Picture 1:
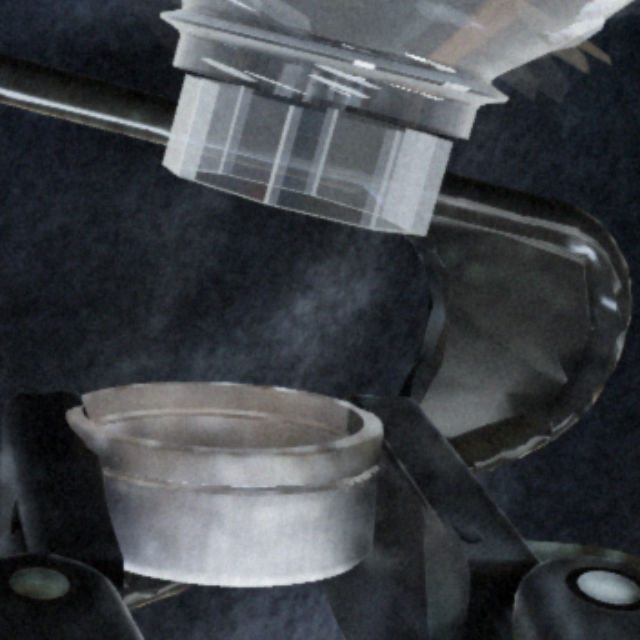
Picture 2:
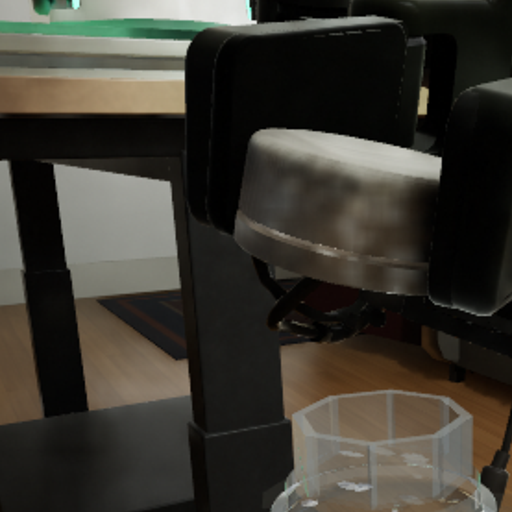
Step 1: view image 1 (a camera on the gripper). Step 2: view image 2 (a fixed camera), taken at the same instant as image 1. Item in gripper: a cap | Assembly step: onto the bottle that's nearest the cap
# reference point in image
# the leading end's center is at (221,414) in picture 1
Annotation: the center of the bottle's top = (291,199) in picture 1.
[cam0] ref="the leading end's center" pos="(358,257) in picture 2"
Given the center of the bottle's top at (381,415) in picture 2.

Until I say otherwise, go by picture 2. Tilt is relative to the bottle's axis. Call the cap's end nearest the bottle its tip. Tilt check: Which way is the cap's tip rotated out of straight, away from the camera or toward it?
The tip is rotated 5° away from the camera.
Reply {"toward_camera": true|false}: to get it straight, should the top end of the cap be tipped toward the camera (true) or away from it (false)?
{"toward_camera": false}
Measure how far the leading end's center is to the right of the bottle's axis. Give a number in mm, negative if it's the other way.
-2.2
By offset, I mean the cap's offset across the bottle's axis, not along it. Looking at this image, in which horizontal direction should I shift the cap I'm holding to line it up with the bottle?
To the right.
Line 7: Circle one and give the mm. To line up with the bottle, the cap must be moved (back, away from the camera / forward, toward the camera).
Back, away from the camera, 4.6 mm
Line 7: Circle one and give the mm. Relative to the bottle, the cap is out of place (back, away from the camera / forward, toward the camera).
Forward, toward the camera, 4.6 mm
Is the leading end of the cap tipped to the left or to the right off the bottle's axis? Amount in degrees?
left, 12 degrees
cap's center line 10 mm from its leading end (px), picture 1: (217,521)
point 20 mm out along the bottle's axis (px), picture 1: (230,419)
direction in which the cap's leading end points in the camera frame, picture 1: [0.01, -0.99, -0.13]
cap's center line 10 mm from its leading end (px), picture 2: (373,170)
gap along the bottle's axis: 20.8 mm
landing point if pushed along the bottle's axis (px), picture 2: (364,427)
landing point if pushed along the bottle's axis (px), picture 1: (282,192)
